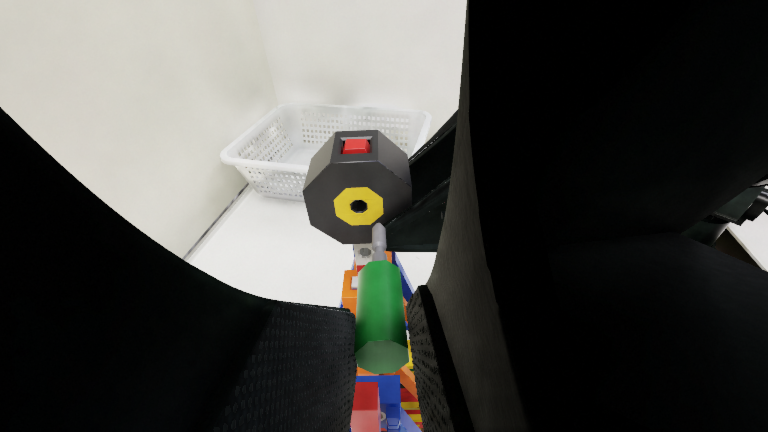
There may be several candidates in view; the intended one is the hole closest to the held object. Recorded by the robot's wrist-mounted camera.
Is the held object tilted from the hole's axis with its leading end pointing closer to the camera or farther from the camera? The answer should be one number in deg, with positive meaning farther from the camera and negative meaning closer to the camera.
8.6
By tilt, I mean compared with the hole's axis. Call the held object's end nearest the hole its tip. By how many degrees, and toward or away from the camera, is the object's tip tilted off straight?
8.6 degrees, away from the camera.
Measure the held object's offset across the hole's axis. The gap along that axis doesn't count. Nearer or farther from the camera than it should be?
farther
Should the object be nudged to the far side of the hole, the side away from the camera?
No
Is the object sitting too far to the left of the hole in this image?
No
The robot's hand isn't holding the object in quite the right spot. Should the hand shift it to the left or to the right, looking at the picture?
It should shift it to the left.
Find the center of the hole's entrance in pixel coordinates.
(358, 207)
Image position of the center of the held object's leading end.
(378, 225)
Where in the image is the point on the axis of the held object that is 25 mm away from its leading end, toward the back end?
(379, 261)
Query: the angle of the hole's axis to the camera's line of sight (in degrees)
39.4
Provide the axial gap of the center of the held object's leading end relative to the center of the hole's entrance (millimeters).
8
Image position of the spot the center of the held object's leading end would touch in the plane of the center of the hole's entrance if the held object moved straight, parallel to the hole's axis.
(378, 214)
